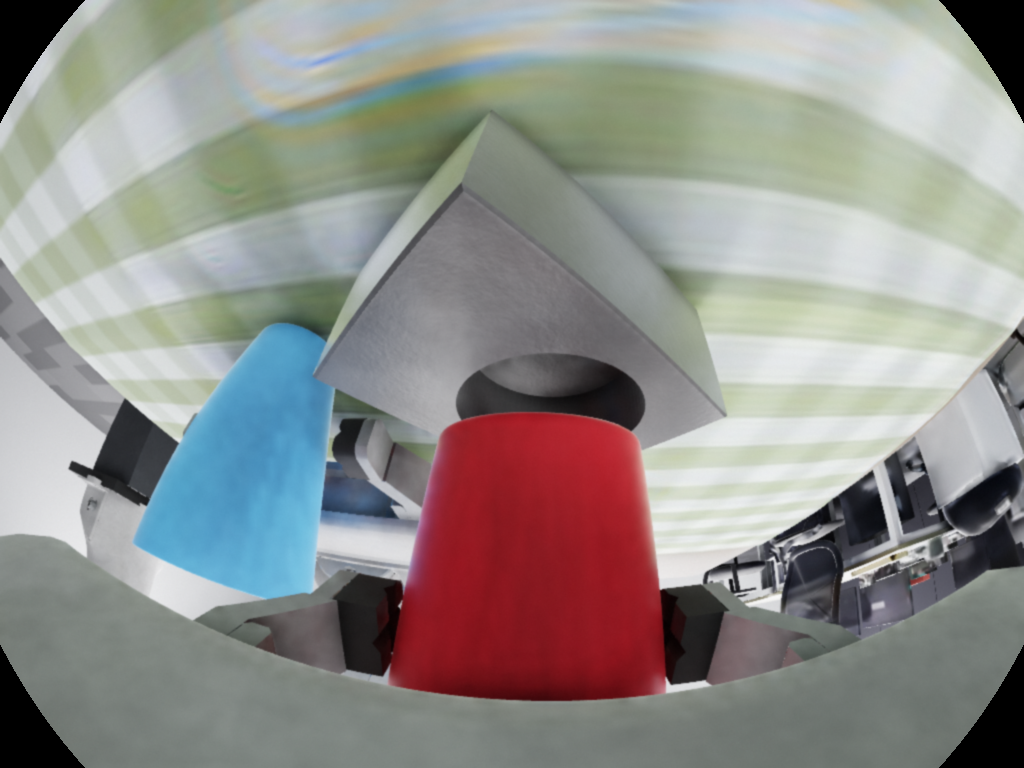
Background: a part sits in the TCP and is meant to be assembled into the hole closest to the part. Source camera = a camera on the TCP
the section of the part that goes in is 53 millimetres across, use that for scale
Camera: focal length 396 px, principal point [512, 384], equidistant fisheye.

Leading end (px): [539, 441]
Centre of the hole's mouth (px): [550, 414]
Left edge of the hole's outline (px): [457, 411]
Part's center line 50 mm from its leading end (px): [529, 652]
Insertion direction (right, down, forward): [0.07, -0.81, 0.58]
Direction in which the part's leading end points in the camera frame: [0.05, -0.92, 0.38]
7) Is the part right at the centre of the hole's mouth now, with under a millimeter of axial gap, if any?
No
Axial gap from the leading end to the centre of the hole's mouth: 15 mm
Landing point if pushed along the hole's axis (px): [541, 387]
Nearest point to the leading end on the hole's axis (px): [549, 463]
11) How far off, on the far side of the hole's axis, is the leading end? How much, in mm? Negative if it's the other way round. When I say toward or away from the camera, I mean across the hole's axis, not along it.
-13
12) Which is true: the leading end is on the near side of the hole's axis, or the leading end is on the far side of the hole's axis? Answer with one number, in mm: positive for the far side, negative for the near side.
-13
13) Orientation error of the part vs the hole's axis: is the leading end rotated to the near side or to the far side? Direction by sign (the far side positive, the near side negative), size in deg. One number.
-13
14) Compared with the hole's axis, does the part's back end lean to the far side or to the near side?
Far side
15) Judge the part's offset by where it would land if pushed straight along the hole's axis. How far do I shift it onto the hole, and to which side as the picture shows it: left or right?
3 mm to the right
